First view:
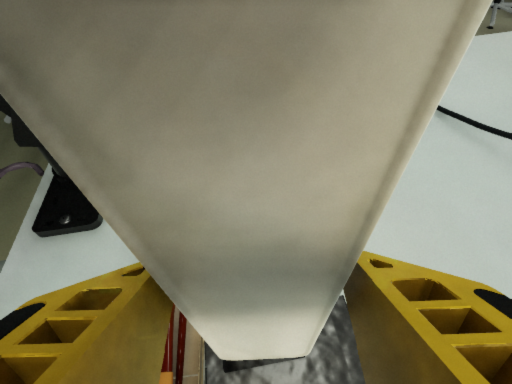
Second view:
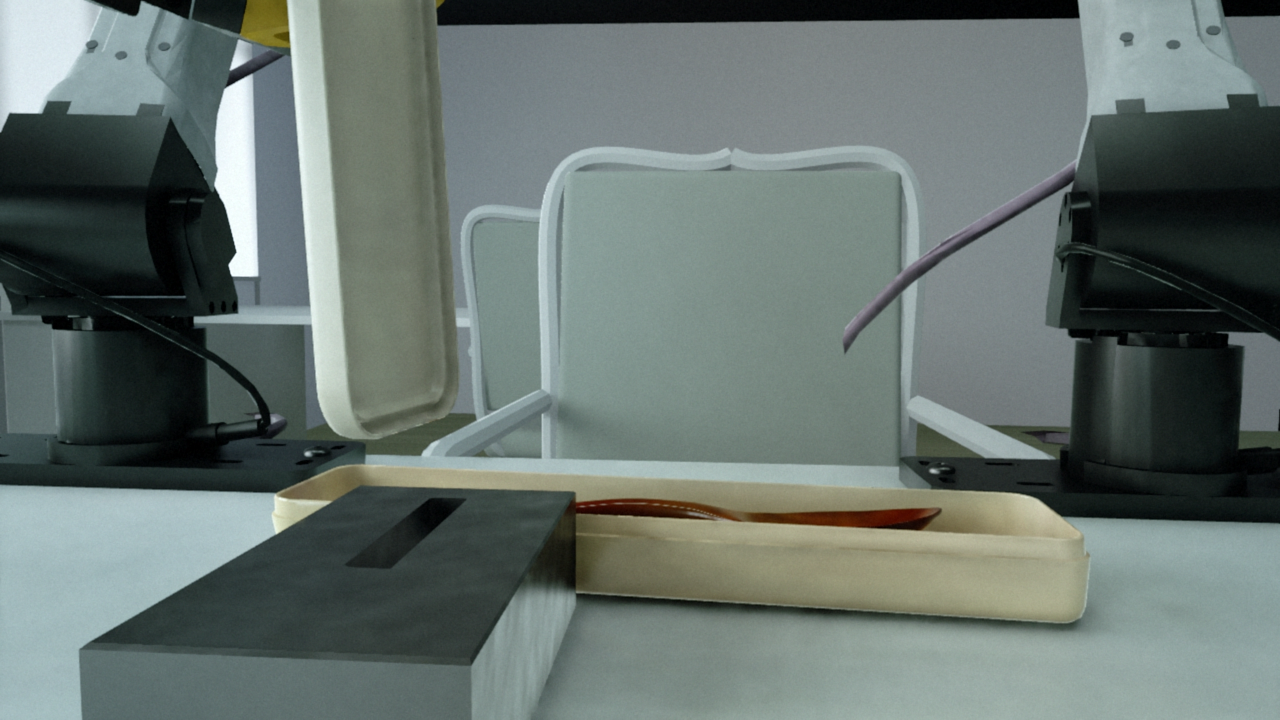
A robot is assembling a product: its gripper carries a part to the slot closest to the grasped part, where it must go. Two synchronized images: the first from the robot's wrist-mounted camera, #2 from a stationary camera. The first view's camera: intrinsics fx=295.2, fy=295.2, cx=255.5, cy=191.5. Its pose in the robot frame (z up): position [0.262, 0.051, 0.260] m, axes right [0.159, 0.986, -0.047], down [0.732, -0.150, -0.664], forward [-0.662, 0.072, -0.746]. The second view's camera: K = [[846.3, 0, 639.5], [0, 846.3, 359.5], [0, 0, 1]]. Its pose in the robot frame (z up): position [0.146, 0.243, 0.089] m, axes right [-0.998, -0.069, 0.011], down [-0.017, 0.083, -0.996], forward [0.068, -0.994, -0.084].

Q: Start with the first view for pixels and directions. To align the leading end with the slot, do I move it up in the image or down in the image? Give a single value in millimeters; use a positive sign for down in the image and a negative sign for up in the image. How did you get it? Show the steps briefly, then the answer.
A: Leading end at (264, 352), slot at (264, 356)
Gap along the axis ≈ 23.5 mm
Pushed straight in, it lands at (265, 361)
Its miss has a component of 4.5 px down in the image
Scale that way ≈ 1.64 px/mm
Offset = 4.5 / 1.64 = 2.7 mm
Answer: -2.7
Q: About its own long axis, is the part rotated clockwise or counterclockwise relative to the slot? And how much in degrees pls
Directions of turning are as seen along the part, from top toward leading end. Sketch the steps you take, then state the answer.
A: Across its leading end, its midline runs from (230, 354) to (298, 350)
Matched to the slot, that would run from (230, 359) to (297, 346)
So it's rolled about 7° clockwise
Answer: clockwise, 7°
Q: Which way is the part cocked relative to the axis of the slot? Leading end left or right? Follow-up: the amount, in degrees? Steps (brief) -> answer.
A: Leading end at (264, 352)
50 mm back along its center line: (261, 333)
If it were straight, that would be at (261, 326)
The difference has a component of 0.0 px right
At about 2.03 px/mm, that's 0.0 / 2.03 = 0.0 mm
Its top leans asin(0.0 / 50) = 0° that way
Answer: 0°
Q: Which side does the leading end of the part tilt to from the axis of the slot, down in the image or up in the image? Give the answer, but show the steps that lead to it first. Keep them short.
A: Leading end at (264, 352)
50 mm back along its center line: (261, 333)
If it were straight, that would be at (261, 326)
The difference has a component of 6.6 px down in the image
At about 2.15 px/mm, that's 6.6 / 2.15 = 3.1 mm
Its top leans asin(3.1 / 50) = 4° that way, so its leading end points up in the image
Answer: up
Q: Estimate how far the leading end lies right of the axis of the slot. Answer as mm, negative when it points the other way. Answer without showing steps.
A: +0.5
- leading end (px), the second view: (400, 427)
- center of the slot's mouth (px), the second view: (413, 527)
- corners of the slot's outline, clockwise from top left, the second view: (341, 567), (431, 497), (468, 498), (390, 568)
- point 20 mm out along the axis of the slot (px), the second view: (412, 442)
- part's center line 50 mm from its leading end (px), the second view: (385, 208)
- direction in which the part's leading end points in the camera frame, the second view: [0.05, 1.00, 0.07]
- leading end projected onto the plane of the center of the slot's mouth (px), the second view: (401, 527)
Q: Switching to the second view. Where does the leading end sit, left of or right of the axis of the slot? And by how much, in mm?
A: left, 2.7 mm
